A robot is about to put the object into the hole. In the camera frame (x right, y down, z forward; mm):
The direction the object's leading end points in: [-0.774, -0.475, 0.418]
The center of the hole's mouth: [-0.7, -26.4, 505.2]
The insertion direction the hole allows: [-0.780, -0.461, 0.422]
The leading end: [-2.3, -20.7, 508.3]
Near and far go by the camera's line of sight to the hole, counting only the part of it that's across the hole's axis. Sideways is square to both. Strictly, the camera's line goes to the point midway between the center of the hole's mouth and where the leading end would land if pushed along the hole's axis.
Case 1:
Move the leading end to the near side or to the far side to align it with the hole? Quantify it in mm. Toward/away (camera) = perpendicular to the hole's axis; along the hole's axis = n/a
3.3 mm to the near side
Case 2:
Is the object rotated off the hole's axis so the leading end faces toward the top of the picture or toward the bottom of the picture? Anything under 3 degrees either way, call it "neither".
neither
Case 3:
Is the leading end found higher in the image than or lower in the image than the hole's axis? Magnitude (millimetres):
5.9 mm lower
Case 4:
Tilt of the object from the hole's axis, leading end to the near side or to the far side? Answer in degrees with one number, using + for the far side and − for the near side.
0
